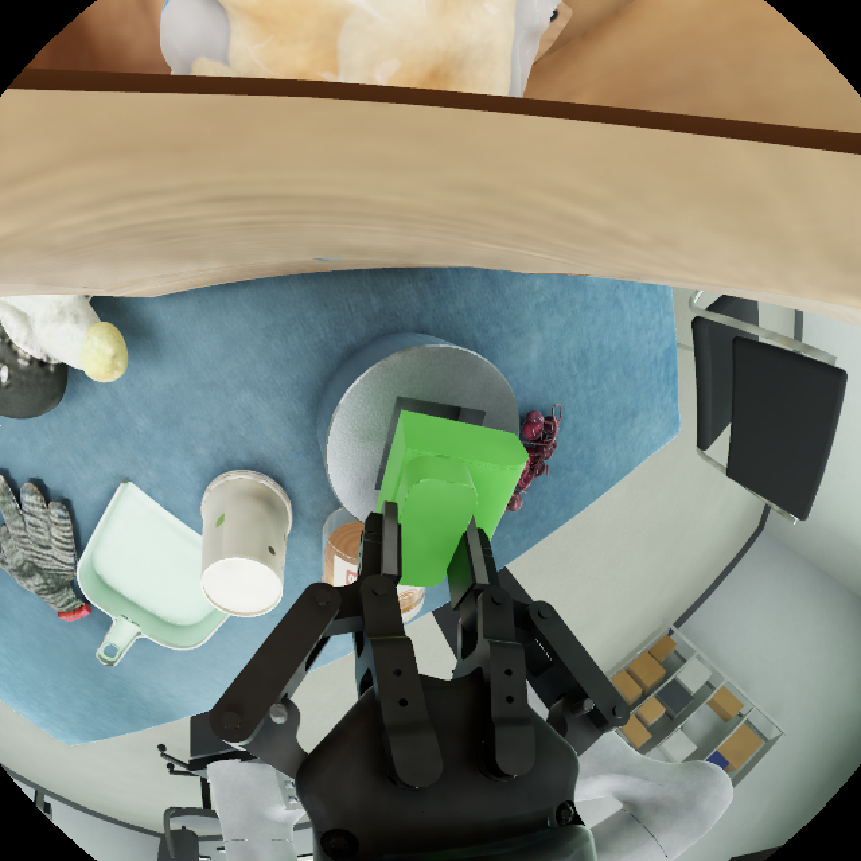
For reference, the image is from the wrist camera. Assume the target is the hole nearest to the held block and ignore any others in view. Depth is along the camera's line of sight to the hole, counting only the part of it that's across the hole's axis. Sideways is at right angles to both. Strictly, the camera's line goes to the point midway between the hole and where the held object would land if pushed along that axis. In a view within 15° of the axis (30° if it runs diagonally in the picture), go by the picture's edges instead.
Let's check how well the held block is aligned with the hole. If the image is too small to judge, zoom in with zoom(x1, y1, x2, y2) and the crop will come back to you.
zoom(300, 300, 580, 580)
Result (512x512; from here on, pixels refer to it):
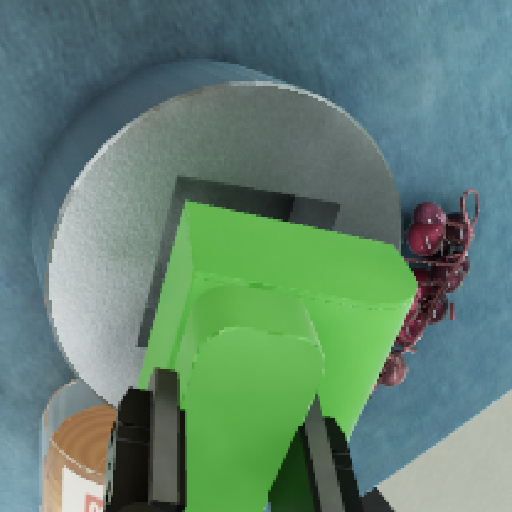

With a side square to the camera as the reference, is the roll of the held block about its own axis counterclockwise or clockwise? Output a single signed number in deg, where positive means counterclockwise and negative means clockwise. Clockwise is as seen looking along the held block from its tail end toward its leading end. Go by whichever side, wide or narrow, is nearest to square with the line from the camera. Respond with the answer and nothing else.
-30

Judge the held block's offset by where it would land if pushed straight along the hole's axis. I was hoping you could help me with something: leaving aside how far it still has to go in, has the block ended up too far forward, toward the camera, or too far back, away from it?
forward

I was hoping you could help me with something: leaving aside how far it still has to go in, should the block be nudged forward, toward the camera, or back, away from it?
back
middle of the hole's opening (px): [240, 274]
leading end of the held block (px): [262, 316]
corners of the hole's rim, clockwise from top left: [177, 175], [340, 203], [291, 356], [136, 347]
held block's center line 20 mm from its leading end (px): [273, 356]
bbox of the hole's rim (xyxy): [136, 175, 340, 356]
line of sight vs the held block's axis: 34°
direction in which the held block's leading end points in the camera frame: [-0.12, -0.44, 0.89]
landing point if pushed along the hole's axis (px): [216, 261]
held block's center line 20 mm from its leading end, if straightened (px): [291, 349]
